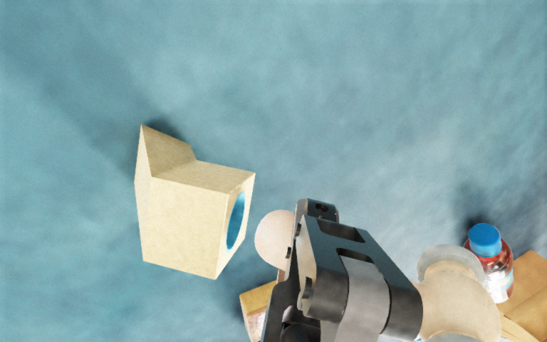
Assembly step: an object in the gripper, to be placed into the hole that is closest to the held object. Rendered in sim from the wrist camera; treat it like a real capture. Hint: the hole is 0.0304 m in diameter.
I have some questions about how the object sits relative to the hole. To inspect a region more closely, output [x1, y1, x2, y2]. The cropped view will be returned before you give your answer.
[210, 180, 320, 290]
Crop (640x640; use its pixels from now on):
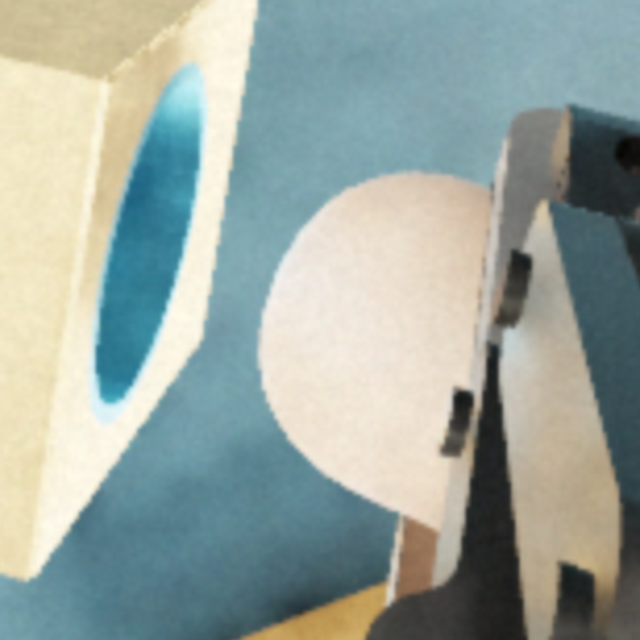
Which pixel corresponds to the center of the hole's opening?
[152, 242]
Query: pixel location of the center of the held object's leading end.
[282, 275]
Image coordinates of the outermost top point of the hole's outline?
[192, 82]
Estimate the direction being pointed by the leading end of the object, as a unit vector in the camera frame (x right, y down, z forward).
[-0.91, -0.36, 0.22]
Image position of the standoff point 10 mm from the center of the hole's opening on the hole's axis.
[255, 266]
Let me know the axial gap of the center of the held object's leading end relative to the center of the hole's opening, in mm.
12.3 mm
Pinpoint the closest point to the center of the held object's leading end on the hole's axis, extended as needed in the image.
[279, 272]
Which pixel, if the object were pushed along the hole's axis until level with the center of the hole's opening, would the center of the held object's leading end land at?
[157, 245]
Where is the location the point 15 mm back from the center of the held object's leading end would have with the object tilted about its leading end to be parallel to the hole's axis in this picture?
[439, 312]
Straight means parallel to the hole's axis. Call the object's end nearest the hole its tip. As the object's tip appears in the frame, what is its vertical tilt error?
Tip tilted up
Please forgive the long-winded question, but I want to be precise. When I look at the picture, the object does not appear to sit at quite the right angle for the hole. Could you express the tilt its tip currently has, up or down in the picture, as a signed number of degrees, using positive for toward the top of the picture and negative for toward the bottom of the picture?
+10°
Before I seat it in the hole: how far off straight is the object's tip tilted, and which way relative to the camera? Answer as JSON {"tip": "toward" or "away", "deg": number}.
{"tip": "away", "deg": 3}
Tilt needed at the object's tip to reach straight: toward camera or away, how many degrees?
Toward, 3°
